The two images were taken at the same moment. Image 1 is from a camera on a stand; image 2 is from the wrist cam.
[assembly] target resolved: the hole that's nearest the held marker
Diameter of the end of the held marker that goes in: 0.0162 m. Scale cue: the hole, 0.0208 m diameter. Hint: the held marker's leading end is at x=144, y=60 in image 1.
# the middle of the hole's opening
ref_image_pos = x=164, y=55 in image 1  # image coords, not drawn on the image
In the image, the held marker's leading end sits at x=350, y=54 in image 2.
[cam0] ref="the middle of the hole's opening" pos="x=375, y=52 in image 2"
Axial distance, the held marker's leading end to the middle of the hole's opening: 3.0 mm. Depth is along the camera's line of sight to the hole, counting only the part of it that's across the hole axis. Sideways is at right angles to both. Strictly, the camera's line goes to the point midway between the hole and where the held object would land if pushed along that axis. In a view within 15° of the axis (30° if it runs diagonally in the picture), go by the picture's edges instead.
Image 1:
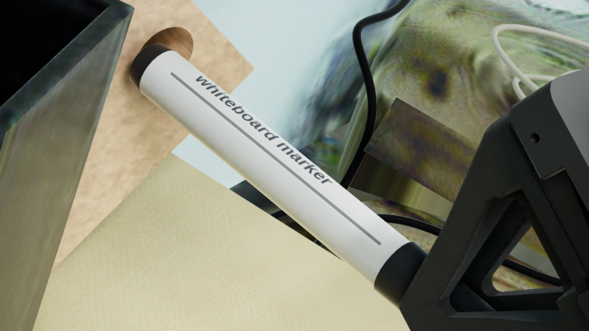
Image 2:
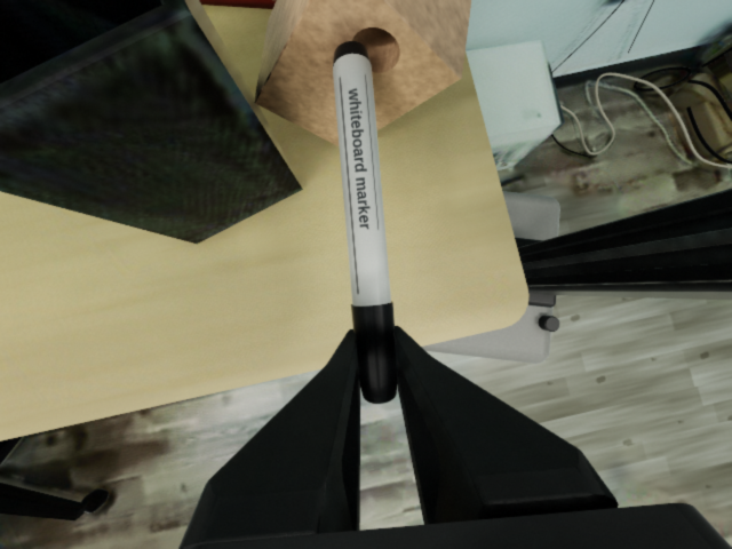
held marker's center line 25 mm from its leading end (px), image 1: x=201, y=107
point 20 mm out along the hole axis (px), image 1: x=200, y=91
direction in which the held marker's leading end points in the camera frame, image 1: [-0.71, -0.58, 0.41]
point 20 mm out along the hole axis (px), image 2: x=368, y=97
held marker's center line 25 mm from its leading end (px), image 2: x=355, y=114
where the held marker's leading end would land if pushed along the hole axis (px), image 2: x=351, y=47
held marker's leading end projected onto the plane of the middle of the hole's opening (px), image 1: x=139, y=55

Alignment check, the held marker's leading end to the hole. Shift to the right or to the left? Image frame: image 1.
right

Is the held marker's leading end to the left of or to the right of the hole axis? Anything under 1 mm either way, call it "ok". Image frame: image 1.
left

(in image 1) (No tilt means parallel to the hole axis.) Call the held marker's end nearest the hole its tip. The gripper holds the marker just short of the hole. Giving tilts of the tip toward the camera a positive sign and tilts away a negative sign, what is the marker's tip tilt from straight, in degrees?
+12°

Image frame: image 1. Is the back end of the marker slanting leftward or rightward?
It slants rightward.

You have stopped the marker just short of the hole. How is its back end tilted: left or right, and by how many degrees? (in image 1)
Right, 5°

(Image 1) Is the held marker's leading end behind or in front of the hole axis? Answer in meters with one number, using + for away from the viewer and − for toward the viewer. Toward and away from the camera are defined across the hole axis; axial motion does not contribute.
-0.0082

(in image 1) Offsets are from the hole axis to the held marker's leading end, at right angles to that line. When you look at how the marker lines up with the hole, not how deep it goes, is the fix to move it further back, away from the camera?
Yes

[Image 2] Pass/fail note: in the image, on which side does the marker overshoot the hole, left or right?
Left

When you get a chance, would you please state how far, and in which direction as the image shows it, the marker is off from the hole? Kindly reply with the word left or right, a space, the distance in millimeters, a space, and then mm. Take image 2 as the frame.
left 9.8 mm
